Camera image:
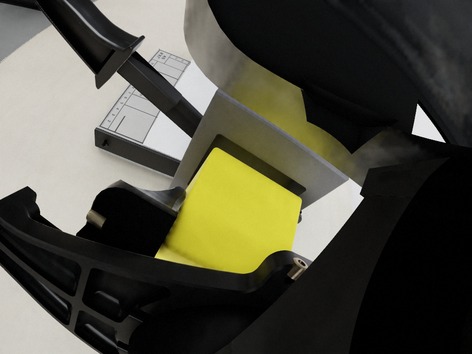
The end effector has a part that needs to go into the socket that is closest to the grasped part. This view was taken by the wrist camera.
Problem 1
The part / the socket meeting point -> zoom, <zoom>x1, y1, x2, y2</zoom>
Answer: <zoom>140, 80, 380, 320</zoom>
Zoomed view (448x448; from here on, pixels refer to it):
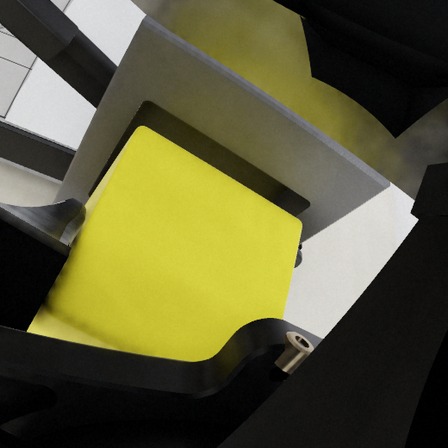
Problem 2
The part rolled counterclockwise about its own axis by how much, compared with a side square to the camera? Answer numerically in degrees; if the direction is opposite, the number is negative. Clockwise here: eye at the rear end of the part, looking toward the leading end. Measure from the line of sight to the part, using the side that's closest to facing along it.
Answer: -16
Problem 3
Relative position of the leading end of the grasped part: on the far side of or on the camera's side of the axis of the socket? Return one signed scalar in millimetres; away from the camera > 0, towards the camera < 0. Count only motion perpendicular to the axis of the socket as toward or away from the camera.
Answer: 3.5
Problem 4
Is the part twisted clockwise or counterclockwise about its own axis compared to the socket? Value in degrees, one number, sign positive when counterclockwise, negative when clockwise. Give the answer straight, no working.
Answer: -1
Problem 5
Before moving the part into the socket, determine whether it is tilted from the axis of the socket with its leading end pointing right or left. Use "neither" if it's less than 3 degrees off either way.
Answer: neither
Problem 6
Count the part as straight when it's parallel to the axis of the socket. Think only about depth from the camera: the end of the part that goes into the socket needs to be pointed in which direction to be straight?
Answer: Away from the camera
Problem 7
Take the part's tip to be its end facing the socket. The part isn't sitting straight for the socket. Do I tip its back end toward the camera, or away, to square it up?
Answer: Toward
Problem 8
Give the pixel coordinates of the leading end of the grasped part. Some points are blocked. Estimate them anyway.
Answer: (183, 211)
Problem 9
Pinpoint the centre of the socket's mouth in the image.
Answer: (187, 199)
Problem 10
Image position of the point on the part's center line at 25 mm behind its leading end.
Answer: (160, 272)
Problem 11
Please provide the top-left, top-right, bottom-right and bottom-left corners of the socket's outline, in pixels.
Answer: (145, 97), (313, 203), (216, 269), (86, 195)
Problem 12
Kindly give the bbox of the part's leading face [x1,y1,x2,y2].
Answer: [85, 120, 305, 273]
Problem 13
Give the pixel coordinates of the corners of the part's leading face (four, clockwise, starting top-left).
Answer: (141, 120), (305, 220), (212, 273), (85, 203)
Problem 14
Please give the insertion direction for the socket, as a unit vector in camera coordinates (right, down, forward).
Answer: [0.31, -0.72, 0.63]
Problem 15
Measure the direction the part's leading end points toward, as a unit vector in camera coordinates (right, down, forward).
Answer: [0.31, -0.75, 0.58]
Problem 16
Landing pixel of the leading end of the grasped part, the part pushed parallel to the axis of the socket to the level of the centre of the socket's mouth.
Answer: (186, 205)
